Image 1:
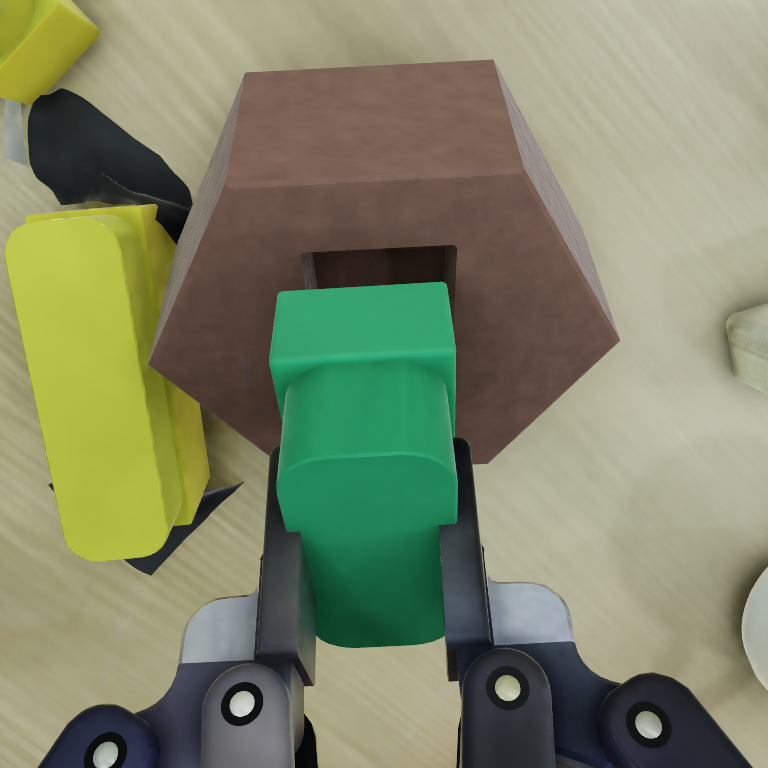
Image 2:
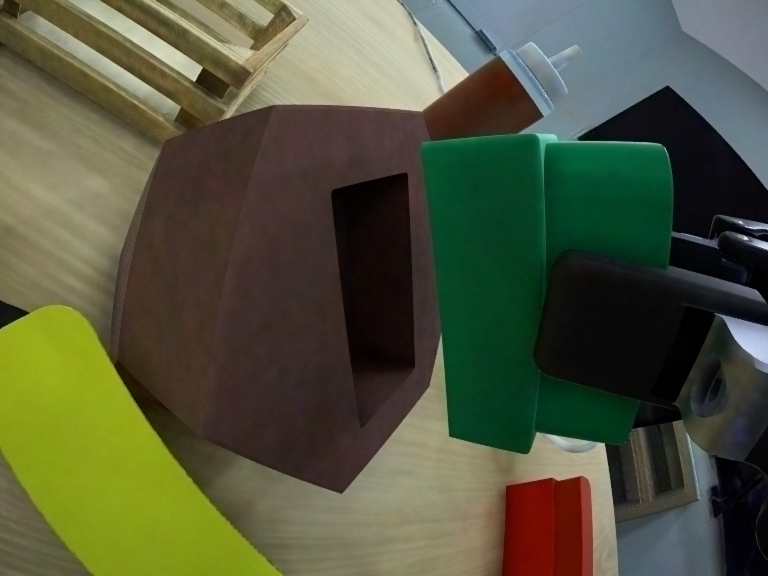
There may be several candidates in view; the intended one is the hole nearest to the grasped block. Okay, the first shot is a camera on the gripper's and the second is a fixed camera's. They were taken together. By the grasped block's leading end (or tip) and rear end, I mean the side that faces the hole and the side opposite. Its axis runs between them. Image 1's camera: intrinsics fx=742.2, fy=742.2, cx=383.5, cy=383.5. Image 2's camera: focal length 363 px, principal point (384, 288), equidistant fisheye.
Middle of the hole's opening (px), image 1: (383, 354)
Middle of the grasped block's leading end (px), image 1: (373, 406)
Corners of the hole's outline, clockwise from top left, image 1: (299, 252), (457, 244), (448, 431), (328, 437)
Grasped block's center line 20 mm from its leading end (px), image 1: (374, 481)
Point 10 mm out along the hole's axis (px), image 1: (385, 385)
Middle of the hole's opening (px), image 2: (383, 303)
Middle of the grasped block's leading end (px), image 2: (468, 286)
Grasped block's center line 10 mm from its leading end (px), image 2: (512, 290)
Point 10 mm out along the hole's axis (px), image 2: (417, 309)
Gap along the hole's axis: 24.2 mm
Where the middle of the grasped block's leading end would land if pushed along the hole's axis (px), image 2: (375, 271)
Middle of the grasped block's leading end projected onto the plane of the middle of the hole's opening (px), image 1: (370, 326)

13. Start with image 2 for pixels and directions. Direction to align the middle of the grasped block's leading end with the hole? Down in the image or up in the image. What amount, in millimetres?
7.5 mm down

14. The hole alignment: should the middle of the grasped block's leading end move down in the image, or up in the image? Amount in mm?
7.5 mm down

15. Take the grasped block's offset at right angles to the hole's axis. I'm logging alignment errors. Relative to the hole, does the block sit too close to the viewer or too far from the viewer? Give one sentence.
It sits too close to the viewer.

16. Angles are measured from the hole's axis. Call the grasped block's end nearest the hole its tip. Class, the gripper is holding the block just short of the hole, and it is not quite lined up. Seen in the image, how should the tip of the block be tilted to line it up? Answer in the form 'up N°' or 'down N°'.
up 4°

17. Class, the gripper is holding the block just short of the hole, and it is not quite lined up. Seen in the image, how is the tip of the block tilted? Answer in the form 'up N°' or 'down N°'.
down 4°

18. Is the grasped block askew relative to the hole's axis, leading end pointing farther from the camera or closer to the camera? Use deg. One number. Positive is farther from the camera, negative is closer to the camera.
3

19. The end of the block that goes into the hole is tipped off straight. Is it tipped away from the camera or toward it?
away

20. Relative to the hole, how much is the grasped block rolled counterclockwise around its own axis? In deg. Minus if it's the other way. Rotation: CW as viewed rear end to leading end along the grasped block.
1

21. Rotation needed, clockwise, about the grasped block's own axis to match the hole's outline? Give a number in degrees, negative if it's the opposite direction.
1

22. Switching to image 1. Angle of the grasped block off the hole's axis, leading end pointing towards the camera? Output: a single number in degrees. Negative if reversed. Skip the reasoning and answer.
-5
